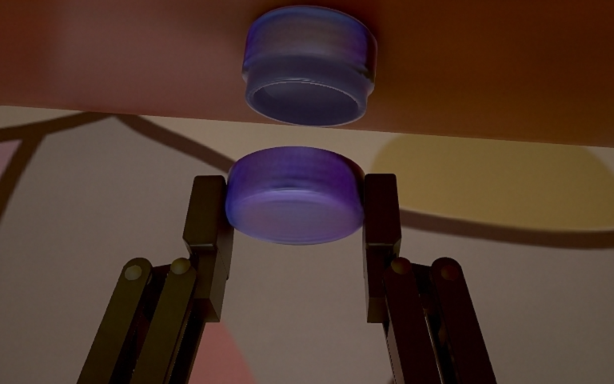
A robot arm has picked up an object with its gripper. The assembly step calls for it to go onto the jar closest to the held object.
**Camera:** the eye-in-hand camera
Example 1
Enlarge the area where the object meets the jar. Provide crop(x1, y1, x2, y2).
crop(210, 40, 460, 290)
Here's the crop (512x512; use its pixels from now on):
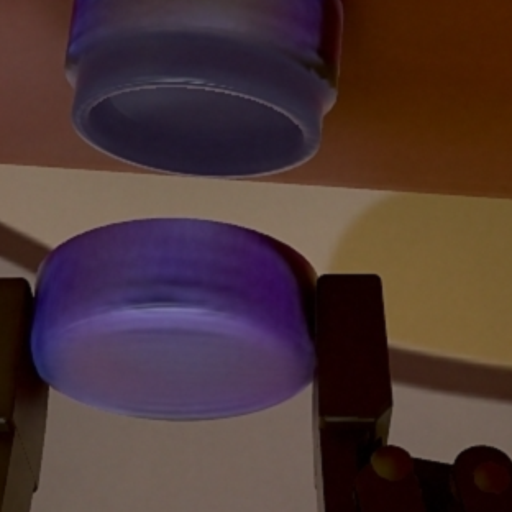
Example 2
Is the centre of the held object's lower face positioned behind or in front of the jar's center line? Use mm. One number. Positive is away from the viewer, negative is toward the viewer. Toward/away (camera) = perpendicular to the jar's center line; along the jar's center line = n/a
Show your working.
Leading end at (178, 292), jar at (195, 134)
Gap along the axis ≈ 19.4 mm
Pushed straight on, it lands at (193, 145)
Its miss has a component of 10.7 px away from the viewer
Scale that way ≈ 2.9 px/mm
Offset = 10.7 / 2.9 = 3.7 mm
Final answer: 3.7
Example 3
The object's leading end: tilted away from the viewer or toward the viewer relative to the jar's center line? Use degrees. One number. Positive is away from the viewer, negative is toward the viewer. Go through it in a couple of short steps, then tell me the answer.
If it were straight, the object would be seen about 76° from end-on
It's seen about 62° from end-on
Its tail end leans 76 - 62 = 14° toward the viewer, so its leading end points away from the viewer
Final answer: 14
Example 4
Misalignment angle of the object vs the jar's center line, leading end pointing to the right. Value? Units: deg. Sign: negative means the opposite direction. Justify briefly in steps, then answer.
Leading end at (178, 292)
10 mm back along its center line: (175, 365)
If it were straight, that would be at (169, 371)
The difference has a component of 5.4 px to the right
At about 8.28 px/mm, that's 5.4 / 8.28 = 0.7 mm
Its tail end leans asin(0.7 / 10) = 4° that way, so its leading end points to the left
Final answer: -4
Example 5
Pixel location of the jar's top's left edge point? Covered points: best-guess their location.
(69, 121)
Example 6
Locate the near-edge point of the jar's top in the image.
(200, 83)
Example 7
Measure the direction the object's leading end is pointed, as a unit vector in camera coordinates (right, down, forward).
[0.02, -0.89, 0.46]
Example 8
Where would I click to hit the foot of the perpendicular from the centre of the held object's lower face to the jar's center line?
(179, 285)
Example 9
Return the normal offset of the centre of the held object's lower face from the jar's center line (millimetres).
3.7 mm
